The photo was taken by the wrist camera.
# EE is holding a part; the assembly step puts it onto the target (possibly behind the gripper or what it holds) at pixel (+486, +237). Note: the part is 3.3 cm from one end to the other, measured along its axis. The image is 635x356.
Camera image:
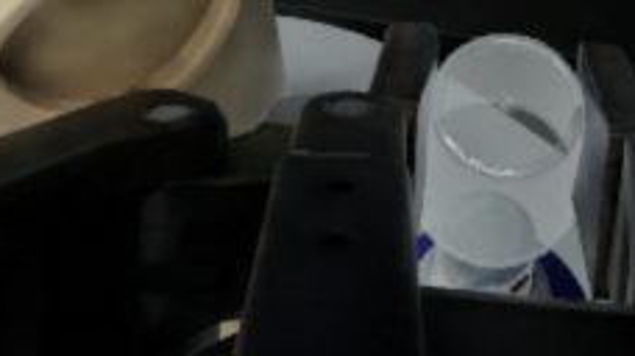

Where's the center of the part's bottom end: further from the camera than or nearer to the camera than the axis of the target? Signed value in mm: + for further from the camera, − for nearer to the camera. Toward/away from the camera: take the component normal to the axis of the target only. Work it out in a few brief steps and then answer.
Leading end at (494, 180), target at (486, 237)
Gap along the axis ≈ 18.3 mm
Pushed straight on, it lands at (488, 226)
Its miss has a component of 10.6 px further from the camera
Scale that way ≈ 5.56 px/mm
Offset = 10.6 / 5.56 = 1.9 mm
Answer: 1.9
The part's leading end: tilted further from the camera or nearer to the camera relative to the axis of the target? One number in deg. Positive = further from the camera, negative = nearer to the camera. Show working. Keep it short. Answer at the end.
Leading end at (494, 180)
30 mm back along its center line: (505, 111)
If it were straight, that would be at (506, 85)
The difference has a component of 24.9 px nearer to the camera
At about 6.45 px/mm, that's 24.9 / 6.45 = 3.9 mm
Its back end leans asin(3.9 / 30) = 7° that way, so its leading end points further from the camera
Answer: 7
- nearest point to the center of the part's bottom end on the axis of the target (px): (492, 191)
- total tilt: 7°
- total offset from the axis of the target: 1.9 mm
